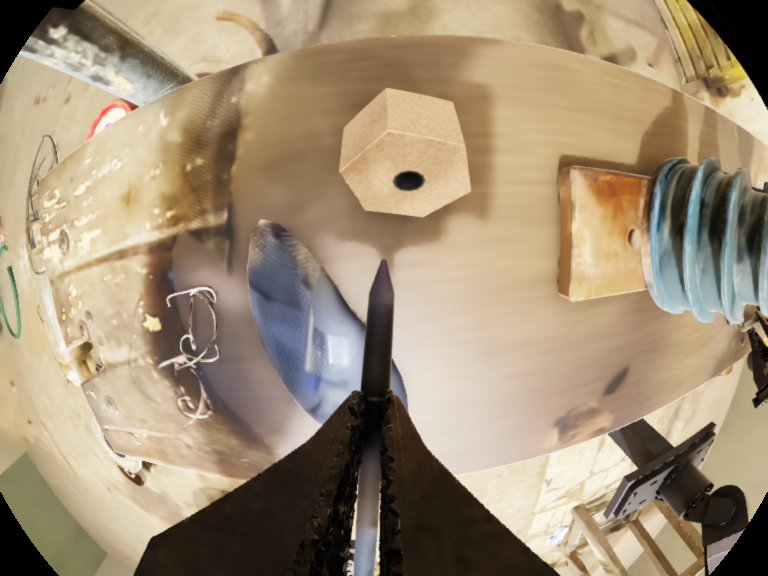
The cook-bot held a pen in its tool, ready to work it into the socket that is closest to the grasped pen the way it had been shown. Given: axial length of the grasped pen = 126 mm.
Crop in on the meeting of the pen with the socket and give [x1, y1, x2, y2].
[230, 130, 450, 350]
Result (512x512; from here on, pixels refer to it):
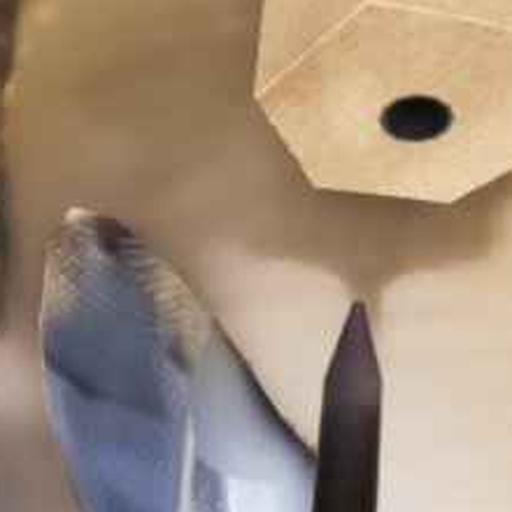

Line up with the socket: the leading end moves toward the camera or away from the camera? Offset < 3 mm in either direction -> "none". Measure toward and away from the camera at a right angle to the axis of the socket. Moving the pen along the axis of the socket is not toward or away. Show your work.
Leading end at [358, 303], socket at [416, 119]
Gap along the axis ≈ 32.5 mm
Pushed straight in, it lands at [355, 139]
Its miss has a component of 18.2 px away from the camera
Scale that way ≈ 3.62 px/mm
Offset = 18.2 / 3.62 = 5.0 mm
Answer: Toward

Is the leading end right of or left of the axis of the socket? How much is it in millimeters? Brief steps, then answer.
Leading end at [358, 303], socket at [416, 119]
Gap along the axis ≈ 32.5 mm
Pushed straight in, it lands at [355, 139]
Its miss has a component of 61.6 px left
Scale that way ≈ 5.74 px/mm
Offset = 61.6 / 5.74 = 10.7 mm
Answer: Left, 10.7 mm

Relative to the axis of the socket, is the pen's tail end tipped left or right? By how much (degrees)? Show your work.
Leading end at [358, 303]
30 mm back along its center line: [345, 497]
If it were straight, that would be at [360, 495]
The difference has a component of 16.2 px left
At about 7.01 px/mm, that's 16.2 / 7.01 = 2.3 mm
Its tail end leans asin(2.3 / 30) = 4° that way, so its leading end points right
Answer: Left, 4 degrees
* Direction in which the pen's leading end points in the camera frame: [0.06, -0.95, 0.30]
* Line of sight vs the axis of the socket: 49 degrees
